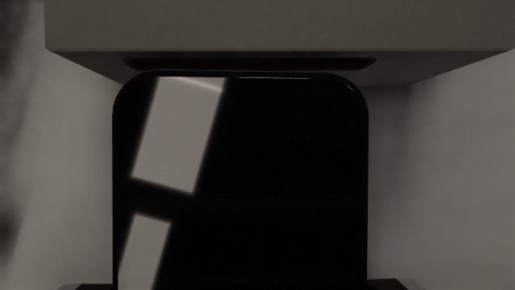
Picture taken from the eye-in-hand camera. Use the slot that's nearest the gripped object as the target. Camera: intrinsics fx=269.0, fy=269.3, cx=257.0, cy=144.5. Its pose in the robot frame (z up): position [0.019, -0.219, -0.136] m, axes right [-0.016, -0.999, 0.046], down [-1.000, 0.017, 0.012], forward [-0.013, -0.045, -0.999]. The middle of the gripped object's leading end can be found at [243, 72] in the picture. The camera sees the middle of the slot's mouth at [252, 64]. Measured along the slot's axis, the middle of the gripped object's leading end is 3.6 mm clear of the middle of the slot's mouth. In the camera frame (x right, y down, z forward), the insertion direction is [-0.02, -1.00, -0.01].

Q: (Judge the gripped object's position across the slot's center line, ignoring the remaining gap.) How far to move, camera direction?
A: 4.7 mm away from the camera.

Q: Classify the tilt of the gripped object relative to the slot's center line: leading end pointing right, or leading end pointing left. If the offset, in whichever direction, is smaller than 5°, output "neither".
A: neither

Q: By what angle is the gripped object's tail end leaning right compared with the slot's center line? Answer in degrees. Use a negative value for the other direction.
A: -1

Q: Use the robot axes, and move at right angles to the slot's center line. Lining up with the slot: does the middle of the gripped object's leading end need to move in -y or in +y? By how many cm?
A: -y, 0.27 cm

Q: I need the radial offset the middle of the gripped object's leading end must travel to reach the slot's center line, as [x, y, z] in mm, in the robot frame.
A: [0.0, -2.7, -4.7]

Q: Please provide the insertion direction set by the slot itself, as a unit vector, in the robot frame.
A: [1.00, 0.00, 0.00]

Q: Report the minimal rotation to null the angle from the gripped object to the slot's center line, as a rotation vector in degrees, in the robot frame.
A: [0, 0, 1]

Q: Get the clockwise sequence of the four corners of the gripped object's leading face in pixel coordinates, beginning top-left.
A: [135, 66], [347, 70], [335, 78], [148, 75]

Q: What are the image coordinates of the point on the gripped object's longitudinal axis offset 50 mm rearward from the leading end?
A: [242, 244]

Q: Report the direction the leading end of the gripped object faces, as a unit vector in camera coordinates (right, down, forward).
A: [0.00, -1.00, -0.01]

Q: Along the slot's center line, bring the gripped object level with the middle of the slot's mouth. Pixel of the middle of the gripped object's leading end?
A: [243, 60]
